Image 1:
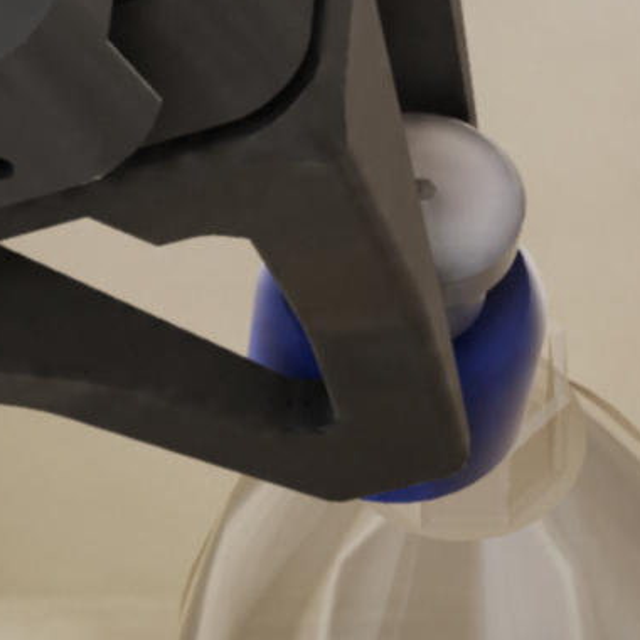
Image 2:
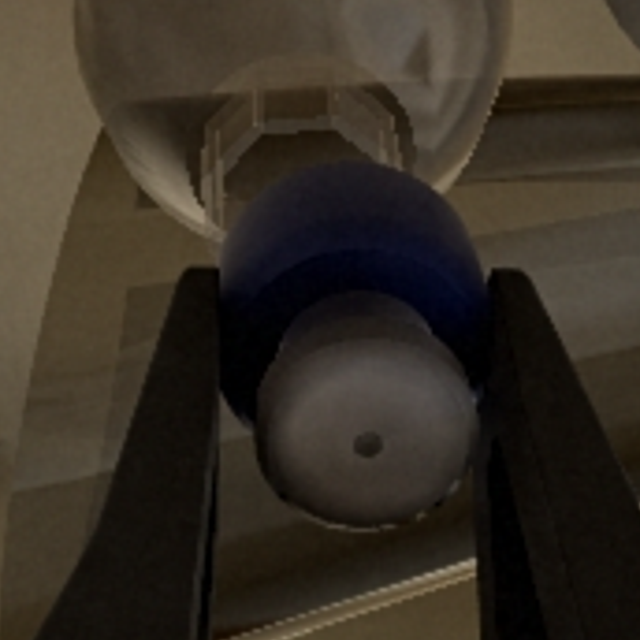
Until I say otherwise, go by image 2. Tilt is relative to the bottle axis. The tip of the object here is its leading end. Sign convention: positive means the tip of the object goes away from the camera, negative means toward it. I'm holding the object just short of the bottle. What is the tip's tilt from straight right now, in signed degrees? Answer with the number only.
5
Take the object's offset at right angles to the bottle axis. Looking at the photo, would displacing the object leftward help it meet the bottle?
Yes
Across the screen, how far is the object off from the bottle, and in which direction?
3.6 mm to the right
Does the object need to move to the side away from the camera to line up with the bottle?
No
